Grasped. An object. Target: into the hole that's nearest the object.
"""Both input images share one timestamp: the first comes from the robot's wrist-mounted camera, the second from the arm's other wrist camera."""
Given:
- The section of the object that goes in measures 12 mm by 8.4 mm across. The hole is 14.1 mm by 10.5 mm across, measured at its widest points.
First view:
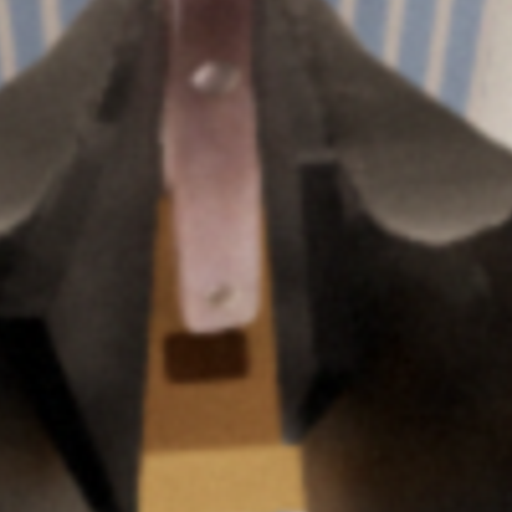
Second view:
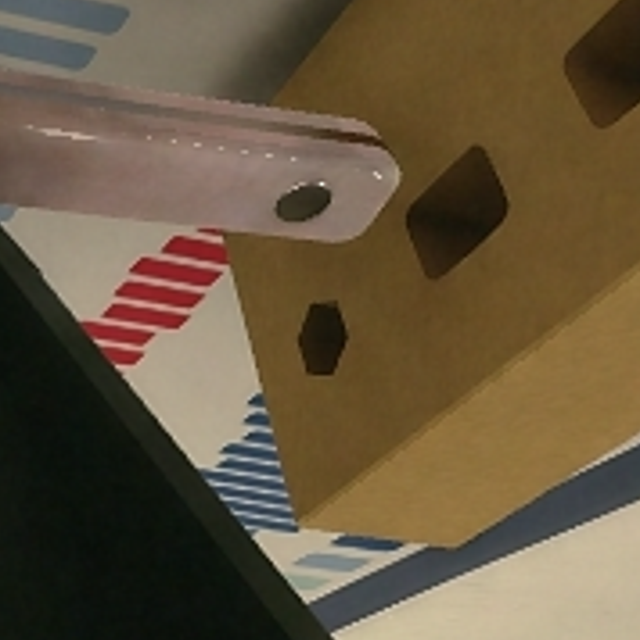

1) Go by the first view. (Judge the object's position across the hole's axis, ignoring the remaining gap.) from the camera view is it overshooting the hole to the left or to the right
to the right

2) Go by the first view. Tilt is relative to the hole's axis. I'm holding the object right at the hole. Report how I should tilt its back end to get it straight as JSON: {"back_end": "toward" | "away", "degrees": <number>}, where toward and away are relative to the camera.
{"back_end": "away", "degrees": 4}

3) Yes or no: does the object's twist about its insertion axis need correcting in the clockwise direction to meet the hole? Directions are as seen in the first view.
Yes
